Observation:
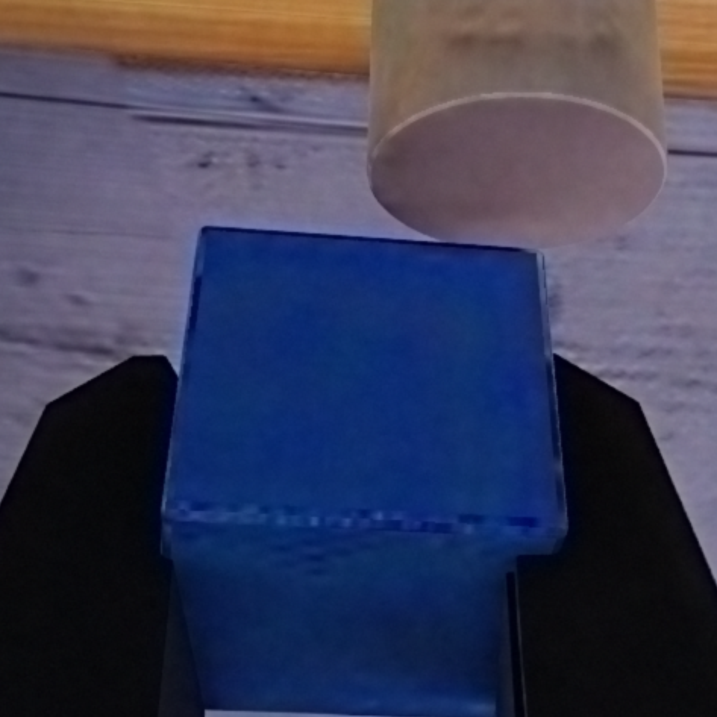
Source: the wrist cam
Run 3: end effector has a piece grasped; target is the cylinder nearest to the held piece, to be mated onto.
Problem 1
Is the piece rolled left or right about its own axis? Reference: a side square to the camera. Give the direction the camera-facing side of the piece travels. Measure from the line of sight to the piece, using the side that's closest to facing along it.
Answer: Right

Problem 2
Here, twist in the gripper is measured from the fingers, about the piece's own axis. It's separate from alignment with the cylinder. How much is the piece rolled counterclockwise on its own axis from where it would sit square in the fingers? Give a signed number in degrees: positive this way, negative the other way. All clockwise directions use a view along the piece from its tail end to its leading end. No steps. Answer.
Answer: -7.5

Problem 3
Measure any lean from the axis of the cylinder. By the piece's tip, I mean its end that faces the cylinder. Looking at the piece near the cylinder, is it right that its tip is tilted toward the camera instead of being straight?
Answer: No

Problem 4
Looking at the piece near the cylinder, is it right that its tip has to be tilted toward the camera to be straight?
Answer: Yes

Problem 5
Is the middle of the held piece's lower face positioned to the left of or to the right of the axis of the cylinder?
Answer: Left

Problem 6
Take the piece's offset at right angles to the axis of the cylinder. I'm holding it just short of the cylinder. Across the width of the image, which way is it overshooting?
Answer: To the left.

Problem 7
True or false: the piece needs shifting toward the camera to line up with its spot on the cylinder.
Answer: False

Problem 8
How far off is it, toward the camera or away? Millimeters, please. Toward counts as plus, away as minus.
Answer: +1 mm
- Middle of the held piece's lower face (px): (356, 345)
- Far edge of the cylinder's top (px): (510, 254)
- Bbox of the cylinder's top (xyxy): [365, 94, 668, 254]
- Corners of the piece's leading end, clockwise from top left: (198, 217), (545, 244), (487, 452), (190, 434)
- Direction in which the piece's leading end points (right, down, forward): [-0.03, -0.72, 0.69]
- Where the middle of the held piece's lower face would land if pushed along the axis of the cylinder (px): (362, 176)
